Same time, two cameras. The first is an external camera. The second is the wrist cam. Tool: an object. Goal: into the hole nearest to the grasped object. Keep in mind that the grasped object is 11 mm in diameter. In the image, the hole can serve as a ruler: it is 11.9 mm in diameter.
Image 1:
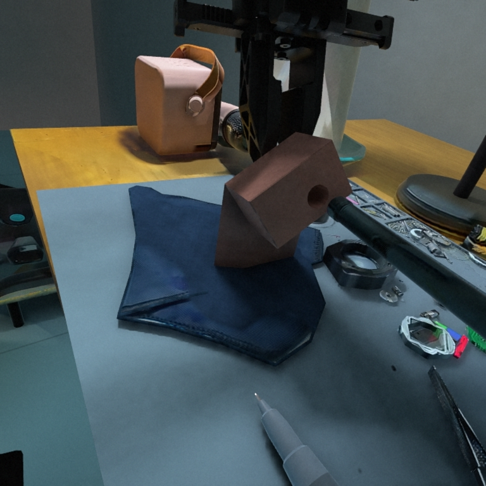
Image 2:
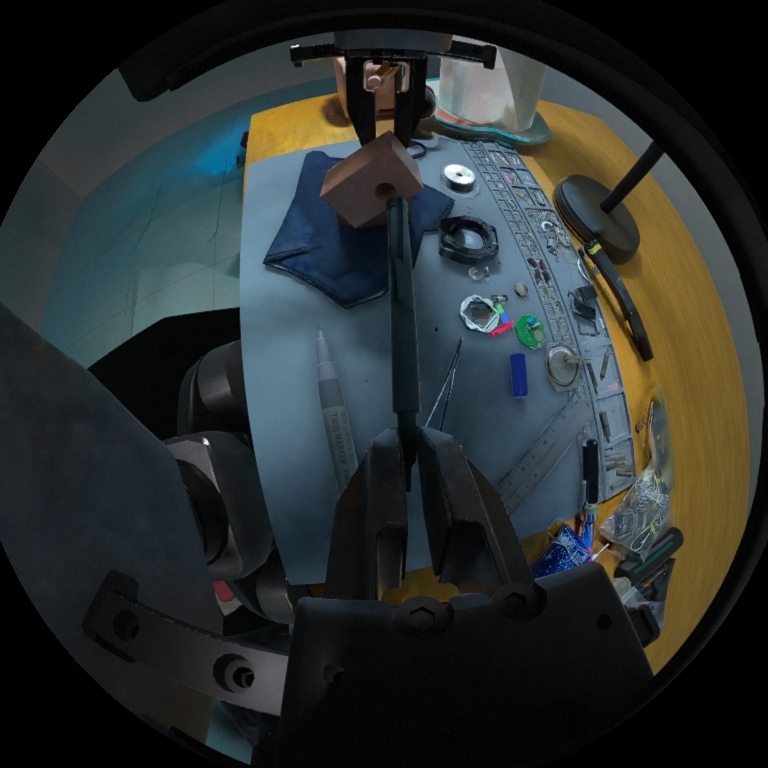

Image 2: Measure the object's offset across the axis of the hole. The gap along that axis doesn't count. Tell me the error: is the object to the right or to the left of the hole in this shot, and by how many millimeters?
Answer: To the right, 5 millimeters
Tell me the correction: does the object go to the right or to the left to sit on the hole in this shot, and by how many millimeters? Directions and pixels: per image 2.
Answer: To the left, 5 millimeters
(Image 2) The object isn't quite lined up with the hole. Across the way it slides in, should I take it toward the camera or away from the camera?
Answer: toward
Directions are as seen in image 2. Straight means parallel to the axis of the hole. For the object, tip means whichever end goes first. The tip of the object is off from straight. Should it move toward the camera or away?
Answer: away
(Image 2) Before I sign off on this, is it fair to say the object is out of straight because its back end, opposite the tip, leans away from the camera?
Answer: Yes
